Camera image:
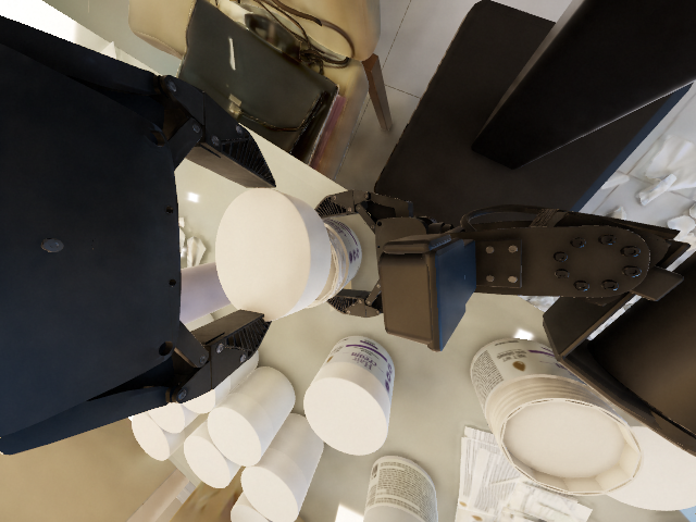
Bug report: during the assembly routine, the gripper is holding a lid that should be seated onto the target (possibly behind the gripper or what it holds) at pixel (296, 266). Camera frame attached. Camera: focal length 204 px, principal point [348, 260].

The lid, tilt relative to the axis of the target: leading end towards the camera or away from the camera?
towards
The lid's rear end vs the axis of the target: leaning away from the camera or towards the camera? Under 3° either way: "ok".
away
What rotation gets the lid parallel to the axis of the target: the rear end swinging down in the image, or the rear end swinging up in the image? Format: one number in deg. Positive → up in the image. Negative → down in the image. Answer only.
-10
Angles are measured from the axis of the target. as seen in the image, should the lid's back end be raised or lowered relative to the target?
it should be lowered.
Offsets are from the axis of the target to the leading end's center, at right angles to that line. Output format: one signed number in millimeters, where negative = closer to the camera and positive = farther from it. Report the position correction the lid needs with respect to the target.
12.2
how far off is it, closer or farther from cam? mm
closer, 12.2 mm
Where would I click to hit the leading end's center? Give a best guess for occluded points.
[281, 254]
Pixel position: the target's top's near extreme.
[336, 253]
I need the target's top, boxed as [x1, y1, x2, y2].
[259, 220, 338, 308]
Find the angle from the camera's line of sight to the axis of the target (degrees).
34°
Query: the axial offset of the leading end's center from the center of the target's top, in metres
0.0349 m
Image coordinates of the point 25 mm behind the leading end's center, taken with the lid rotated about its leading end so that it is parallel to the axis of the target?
[261, 260]
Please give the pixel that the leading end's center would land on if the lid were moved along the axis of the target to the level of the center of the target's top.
[301, 249]
